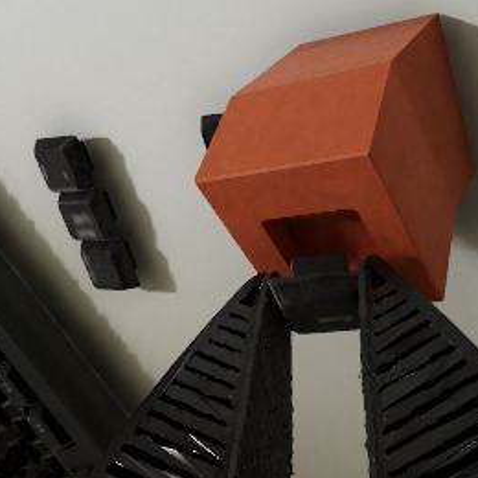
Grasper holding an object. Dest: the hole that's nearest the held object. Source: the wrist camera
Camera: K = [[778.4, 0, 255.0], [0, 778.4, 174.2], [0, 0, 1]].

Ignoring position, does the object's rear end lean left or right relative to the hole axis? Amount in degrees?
16.5° right

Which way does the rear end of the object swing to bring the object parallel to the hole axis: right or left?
left

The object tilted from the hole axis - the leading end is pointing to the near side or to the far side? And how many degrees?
10.4° to the near side

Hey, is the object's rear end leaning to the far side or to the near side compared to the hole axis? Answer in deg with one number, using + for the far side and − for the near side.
10.4

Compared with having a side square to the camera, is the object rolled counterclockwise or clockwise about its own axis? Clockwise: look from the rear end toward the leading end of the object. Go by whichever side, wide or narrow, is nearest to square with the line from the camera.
counterclockwise

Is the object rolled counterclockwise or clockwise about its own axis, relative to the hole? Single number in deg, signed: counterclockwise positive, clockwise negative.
-16.7

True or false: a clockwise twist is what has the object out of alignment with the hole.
True

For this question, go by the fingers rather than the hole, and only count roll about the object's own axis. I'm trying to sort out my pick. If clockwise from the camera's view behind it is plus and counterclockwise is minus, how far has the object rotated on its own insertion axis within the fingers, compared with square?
9.1°
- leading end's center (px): (321, 267)
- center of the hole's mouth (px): (326, 249)
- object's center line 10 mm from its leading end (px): (324, 317)
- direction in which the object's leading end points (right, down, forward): [-0.01, -0.85, 0.53]
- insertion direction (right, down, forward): [0.26, -0.70, 0.66]
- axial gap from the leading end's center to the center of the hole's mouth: 4.0 mm
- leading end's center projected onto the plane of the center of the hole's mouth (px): (326, 251)
